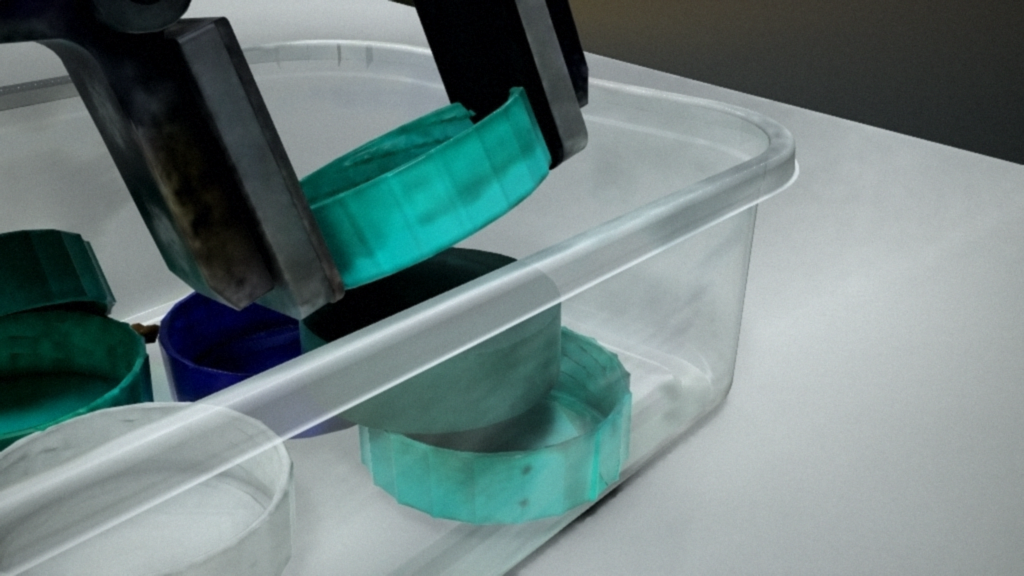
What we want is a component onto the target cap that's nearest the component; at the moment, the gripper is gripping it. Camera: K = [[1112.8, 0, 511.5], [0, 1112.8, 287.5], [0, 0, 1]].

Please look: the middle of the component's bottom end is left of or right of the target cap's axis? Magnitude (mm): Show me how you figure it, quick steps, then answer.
Leading end at (425, 227), target cap at (430, 296)
Gap along the axis ≈ 10.7 mm
Pushed straight on, it lands at (427, 296)
Its miss has a component of 2.6 px left
Scale that way ≈ 6.99 px/mm
Offset = 2.6 / 6.99 = 0.4 mm
Answer: Left, 0.4 mm

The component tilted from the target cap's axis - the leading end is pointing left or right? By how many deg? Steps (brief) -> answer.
Leading end at (425, 227)
10 mm back along its center line: (393, 163)
If it were straight, that would be at (423, 159)
The difference has a component of 30.4 px left
At about 7.36 px/mm, that's 30.4 / 7.36 = 4.1 mm
Its top leans asin(4.1 / 10) = 24° that way, so its leading end points right
Answer: Right, 24°

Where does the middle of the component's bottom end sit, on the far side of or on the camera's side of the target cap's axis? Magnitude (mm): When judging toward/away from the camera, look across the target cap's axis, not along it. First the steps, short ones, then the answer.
Leading end at (425, 227), target cap at (430, 296)
Gap along the axis ≈ 10.7 mm
Pushed straight on, it lands at (427, 296)
Its miss has a component of 0.2 px towards the camera
Scale that way ≈ 2.93 px/mm
Offset = 0.2 / 2.93 = 0.1 mm
Answer: Camera's side, 0.1 mm

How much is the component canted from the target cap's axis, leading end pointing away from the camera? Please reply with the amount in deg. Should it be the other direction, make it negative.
-9
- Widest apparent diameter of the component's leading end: 286 px
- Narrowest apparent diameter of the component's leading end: 57 px
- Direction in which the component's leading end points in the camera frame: [0.42, 0.86, 0.28]
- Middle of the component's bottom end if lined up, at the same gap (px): (428, 227)
